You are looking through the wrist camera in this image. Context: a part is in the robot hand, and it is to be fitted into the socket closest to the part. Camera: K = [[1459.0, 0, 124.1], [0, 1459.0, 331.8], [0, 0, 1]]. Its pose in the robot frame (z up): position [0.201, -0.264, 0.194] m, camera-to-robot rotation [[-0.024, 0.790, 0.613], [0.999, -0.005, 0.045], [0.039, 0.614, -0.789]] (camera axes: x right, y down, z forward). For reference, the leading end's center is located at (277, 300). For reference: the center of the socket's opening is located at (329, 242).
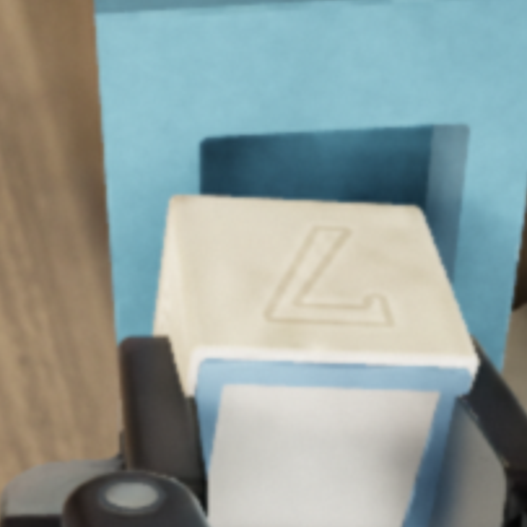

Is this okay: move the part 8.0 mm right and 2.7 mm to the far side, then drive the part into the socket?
No. Turn the part 8° counterclockwise, as seen from its back end. Then make that move, and push it straight in.

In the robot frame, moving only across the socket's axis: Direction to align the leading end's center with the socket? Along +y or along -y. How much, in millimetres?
+y, 8.5 mm

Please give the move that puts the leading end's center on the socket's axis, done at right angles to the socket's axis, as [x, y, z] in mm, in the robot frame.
[0.4, 8.5, 0.0]

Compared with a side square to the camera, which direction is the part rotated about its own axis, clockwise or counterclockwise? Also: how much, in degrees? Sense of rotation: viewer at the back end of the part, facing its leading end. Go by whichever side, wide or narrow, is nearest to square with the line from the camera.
Clockwise, 19°

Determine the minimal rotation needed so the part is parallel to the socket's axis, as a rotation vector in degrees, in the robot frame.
[1, 0, 0]

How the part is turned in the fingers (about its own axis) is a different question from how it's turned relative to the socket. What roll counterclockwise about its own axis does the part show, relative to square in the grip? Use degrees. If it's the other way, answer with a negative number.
-4

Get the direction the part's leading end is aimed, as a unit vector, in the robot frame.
[0.00, -0.02, -1.00]
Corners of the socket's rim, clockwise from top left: (198, 137), (471, 120), (446, 336), (203, 352)
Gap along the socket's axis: 13.0 mm
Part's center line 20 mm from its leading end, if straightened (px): (299, 407)
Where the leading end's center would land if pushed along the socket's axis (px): (265, 240)
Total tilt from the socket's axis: 1°
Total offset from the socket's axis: 8.5 mm
